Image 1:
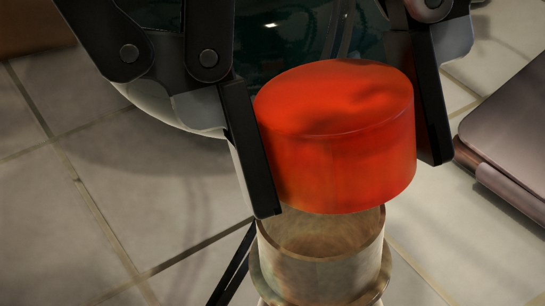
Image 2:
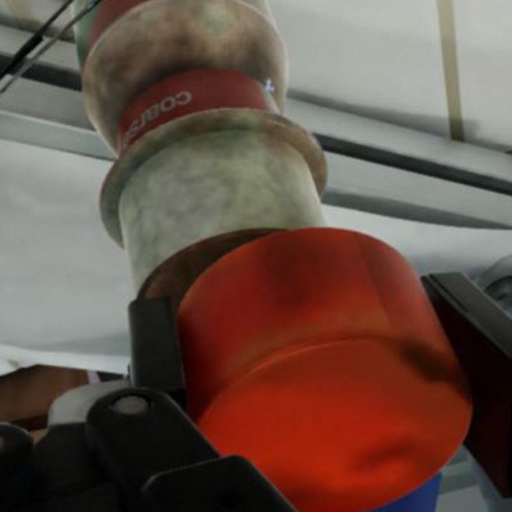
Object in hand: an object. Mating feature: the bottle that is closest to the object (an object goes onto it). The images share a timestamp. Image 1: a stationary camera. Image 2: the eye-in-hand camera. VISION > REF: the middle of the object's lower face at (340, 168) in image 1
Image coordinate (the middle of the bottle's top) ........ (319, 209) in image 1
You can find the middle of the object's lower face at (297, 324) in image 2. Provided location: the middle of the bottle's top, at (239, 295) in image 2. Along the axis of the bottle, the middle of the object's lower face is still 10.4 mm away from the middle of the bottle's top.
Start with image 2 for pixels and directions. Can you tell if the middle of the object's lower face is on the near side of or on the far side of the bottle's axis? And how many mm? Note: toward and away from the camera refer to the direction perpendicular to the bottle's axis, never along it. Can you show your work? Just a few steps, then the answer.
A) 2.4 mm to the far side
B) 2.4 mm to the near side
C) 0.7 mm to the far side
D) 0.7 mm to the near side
Image 2: leading end at (297, 324), bottle at (239, 295)
Image 1: leading end at (340, 168), bottle at (319, 209)
Let g be the gap along the axis, d the offset away from image 2's camera, and s the offset to the right in image 2
s ≈ 8.4 mm
In image 2 it looks 7.1 mm out along the axis: 0.83 g + 0.56 d - 0.02 s = 7.1
In image 1 it looks 11.7 mm out along the axis: 0.66 g - 0.64 d + 0.39 s = 11.7
Solving: g = 10.4 mm, d = -2.4 mm
Answer: B
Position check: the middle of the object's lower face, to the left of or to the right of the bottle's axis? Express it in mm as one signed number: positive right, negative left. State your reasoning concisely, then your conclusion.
Leading end at (297, 324), bottle at (239, 295)
Gap along the axis ≈ 10.4 mm
Pushed straight on, it lands at (283, 275)
Its miss has a component of 47.6 px right
Scale that way ≈ 5.65 px/mm
Offset = 47.6 / 5.65 = 8.4 mm
Answer: +8.4
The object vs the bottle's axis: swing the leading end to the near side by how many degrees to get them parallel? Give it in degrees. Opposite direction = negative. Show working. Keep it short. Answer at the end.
Leading end at (297, 324)
20 mm back along its center line: (325, 415)
If it were straight, that would be at (328, 430)
The difference has a component of 12.5 px to the near side
At about 2.87 px/mm, that's 12.5 / 2.87 = 4.4 mm
Its back end leans asin(4.4 / 20) = 13° that way, so its leading end points to the far side
Answer: +13
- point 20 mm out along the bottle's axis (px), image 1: (319, 160)
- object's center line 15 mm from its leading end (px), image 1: (335, 123)
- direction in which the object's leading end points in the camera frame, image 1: [0.15, 0.83, 0.54]
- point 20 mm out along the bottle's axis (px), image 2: (264, 392)
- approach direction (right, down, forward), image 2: [-0.14, -0.76, 0.63]
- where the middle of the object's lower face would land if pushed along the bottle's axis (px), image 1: (339, 192)
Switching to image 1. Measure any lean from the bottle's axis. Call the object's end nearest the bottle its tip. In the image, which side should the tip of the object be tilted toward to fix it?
Left
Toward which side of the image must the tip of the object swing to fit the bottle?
Left
